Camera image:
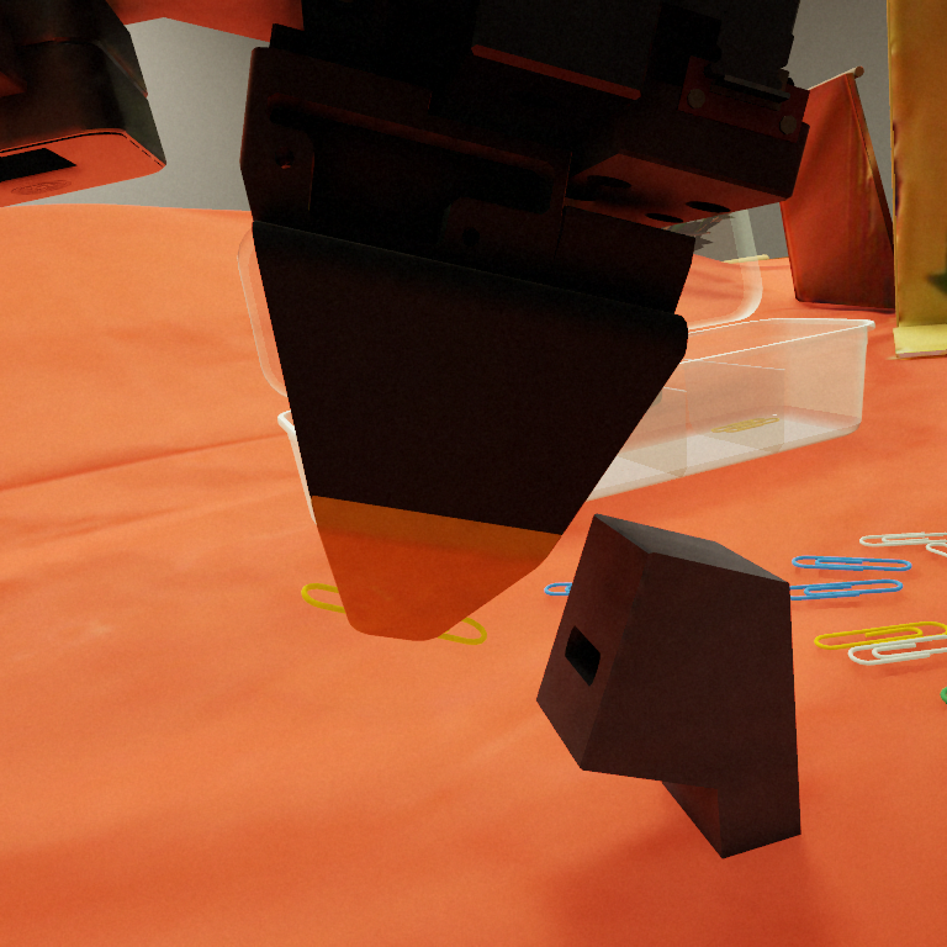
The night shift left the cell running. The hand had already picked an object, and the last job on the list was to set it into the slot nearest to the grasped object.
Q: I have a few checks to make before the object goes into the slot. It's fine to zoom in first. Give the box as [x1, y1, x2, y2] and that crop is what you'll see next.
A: [400, 580, 610, 790]
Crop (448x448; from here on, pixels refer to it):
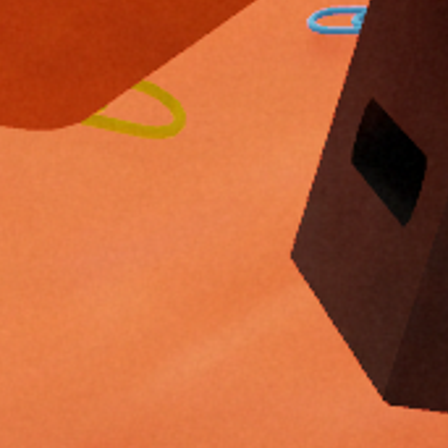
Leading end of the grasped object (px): [186, 117]
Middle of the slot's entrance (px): [387, 160]
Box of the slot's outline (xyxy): [348, 93, 430, 232]
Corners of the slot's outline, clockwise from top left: [369, 93], [430, 161], [407, 232], [348, 159]
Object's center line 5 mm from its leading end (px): [131, 105]
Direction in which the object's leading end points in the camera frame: [0.94, 0.25, 0.23]
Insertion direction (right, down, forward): [0.93, 0.23, 0.28]
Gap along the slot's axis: 15.7 mm
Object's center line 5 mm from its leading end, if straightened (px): [132, 107]
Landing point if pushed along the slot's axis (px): [348, 147]
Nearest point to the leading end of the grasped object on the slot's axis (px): [217, 129]
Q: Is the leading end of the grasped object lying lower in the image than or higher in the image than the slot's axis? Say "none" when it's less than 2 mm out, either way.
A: none
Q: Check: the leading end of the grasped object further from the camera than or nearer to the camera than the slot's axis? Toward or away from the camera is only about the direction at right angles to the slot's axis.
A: Further
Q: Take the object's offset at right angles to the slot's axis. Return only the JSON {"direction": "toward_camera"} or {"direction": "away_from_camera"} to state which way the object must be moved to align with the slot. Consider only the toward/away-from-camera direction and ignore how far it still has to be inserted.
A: {"direction": "toward_camera"}
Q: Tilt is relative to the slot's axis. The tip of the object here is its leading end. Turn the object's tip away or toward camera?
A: away
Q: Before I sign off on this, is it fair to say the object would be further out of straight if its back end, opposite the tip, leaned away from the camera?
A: Yes
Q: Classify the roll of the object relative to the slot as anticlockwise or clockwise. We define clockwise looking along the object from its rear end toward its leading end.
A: Clockwise
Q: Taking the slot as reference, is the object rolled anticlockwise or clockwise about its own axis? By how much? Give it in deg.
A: 10° clockwise
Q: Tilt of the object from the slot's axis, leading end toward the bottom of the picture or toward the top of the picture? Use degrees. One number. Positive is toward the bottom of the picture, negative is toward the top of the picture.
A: +2
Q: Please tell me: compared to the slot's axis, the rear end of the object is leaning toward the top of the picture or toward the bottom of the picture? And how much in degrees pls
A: 2° up
